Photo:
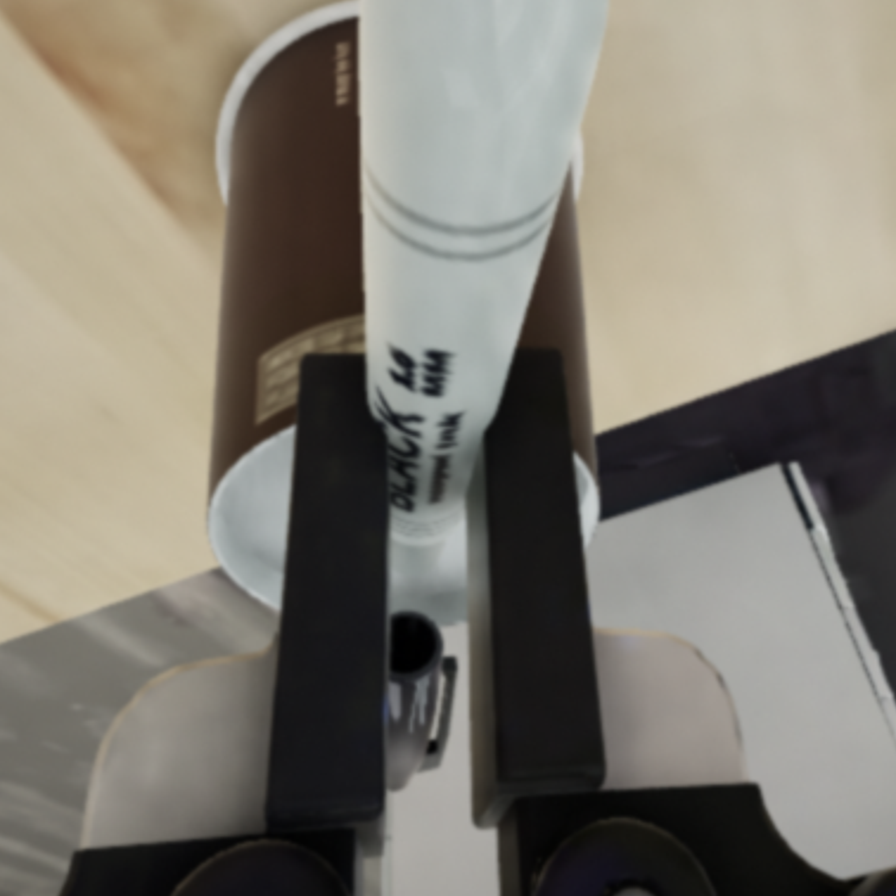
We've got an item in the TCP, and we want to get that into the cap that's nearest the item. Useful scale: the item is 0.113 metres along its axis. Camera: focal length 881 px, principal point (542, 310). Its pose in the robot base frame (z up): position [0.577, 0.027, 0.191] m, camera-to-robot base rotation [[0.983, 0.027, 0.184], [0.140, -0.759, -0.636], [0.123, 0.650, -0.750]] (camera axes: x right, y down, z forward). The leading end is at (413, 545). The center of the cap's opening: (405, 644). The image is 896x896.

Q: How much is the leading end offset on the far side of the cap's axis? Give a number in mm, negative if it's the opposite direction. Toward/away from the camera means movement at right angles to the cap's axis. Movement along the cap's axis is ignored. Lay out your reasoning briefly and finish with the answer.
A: Leading end at (413, 545), cap at (405, 644)
Gap along the axis ≈ 27.5 mm
Pushed straight in, it lands at (405, 643)
Its miss has a component of 0.5 px away from the camera
Scale that way ≈ 5.59 px/mm
Offset = 0.5 / 5.59 = 0.1 mm
Answer: 0.1
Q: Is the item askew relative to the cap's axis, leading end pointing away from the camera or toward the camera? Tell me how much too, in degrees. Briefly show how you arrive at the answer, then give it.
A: Leading end at (413, 545)
50 mm back along its center line: (428, 431)
If it were straight, that would be at (434, 277)
The difference has a component of 125.2 px toward the camera
At about 6.45 px/mm, that's 125.2 / 6.45 = 19.4 mm
Its tail end leans asin(19.4 / 50) = 23° that way, so its leading end points away from the camera
Answer: Away, 23°
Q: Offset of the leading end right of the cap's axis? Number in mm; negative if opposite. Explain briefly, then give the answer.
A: Leading end at (413, 545), cap at (405, 644)
Gap along the axis ≈ 27.5 mm
Pushed straight in, it lands at (405, 643)
Its miss has a component of 0.5 px right
Scale that way ≈ 6.05 px/mm
Offset = 0.5 / 6.05 = 0.1 mm
Answer: 0.1
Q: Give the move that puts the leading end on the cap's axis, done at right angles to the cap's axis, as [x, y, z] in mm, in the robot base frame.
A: [-0.1, 0.0, 0.1]
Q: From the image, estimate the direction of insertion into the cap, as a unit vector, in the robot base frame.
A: [0.00, -1.00, 0.01]
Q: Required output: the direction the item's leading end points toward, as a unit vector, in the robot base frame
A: [0.02, -0.93, -0.38]
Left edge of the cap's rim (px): (373, 643)
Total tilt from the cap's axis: 23°
